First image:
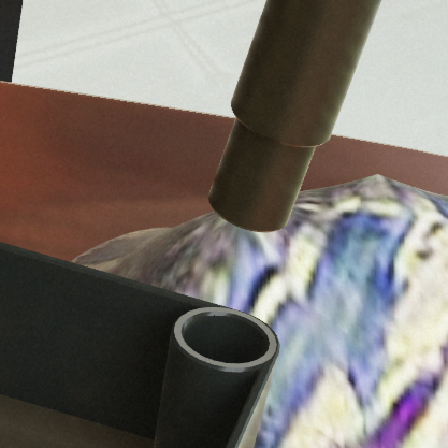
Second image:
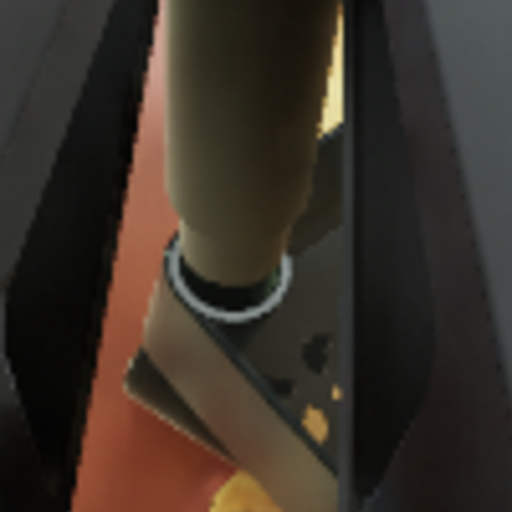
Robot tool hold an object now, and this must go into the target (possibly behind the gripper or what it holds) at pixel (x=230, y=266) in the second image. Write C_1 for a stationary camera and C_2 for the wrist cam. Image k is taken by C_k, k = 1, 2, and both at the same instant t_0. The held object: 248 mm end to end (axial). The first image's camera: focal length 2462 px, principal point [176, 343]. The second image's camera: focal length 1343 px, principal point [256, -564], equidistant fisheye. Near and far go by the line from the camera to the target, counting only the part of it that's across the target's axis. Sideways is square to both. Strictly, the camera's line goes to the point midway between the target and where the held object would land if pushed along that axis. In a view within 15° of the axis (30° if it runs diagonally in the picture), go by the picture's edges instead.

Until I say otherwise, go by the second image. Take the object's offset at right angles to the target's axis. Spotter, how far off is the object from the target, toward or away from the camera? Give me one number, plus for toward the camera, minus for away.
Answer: +5.5 mm
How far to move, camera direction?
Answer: 5.5 mm away from the camera.
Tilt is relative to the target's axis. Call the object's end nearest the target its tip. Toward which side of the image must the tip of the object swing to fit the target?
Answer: Left
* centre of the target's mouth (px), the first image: [225, 337]
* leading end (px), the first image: [247, 211]
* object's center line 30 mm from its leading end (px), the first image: [306, 49]
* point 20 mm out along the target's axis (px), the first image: [246, 235]
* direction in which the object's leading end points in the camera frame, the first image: [-0.29, 0.81, 0.50]
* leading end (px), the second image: [233, 240]
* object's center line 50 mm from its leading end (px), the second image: [250, 36]
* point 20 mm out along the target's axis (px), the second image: [256, 214]
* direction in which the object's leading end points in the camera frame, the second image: [-0.05, 0.85, 0.52]
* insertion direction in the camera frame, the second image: [-0.19, 0.82, 0.54]
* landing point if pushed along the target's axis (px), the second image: [206, 293]
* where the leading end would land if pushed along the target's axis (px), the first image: [224, 317]
